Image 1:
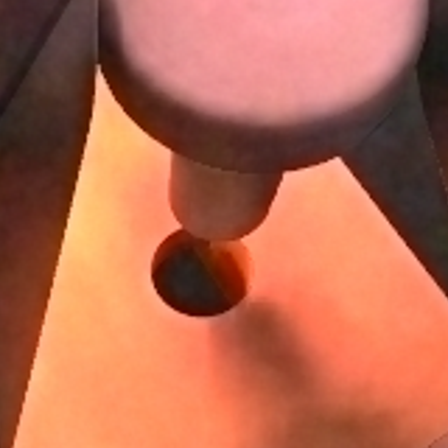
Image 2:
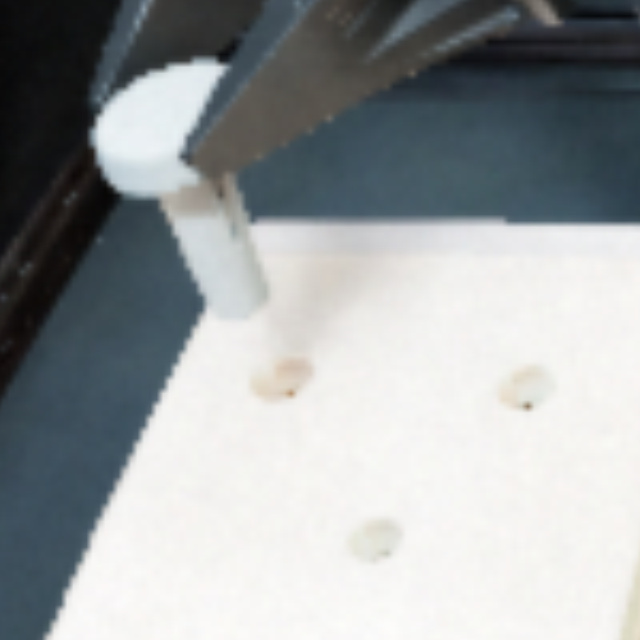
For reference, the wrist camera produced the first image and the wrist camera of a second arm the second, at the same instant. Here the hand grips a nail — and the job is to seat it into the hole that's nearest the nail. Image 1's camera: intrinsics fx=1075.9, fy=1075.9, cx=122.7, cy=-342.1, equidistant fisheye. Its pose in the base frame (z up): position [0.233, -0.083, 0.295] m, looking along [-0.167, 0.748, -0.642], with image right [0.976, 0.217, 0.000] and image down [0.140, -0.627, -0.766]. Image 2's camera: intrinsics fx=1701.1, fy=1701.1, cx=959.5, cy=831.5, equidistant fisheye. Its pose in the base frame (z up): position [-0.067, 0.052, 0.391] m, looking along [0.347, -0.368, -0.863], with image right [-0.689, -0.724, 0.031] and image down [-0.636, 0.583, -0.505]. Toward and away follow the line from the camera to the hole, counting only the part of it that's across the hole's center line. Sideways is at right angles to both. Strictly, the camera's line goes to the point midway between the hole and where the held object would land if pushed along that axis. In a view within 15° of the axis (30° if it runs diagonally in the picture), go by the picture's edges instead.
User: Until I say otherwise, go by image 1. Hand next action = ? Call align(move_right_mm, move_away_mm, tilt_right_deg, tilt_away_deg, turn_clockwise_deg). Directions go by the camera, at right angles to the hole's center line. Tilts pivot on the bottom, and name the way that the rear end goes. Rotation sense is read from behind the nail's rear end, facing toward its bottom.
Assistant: align(-0.3, -3.0, 0, -1, 0)
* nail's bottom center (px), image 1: [220, 196]
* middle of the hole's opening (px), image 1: [202, 270]
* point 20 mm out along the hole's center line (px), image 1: [211, 229]
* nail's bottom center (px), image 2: [240, 301]
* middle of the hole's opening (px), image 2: [282, 376]
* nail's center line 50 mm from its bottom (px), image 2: [173, 125]
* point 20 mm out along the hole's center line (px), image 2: [259, 313]
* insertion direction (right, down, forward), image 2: [-0.03, 0.50, 0.86]
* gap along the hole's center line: 25.7 mm
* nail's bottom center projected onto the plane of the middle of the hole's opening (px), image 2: [270, 382]
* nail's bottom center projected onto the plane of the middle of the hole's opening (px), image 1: [207, 253]
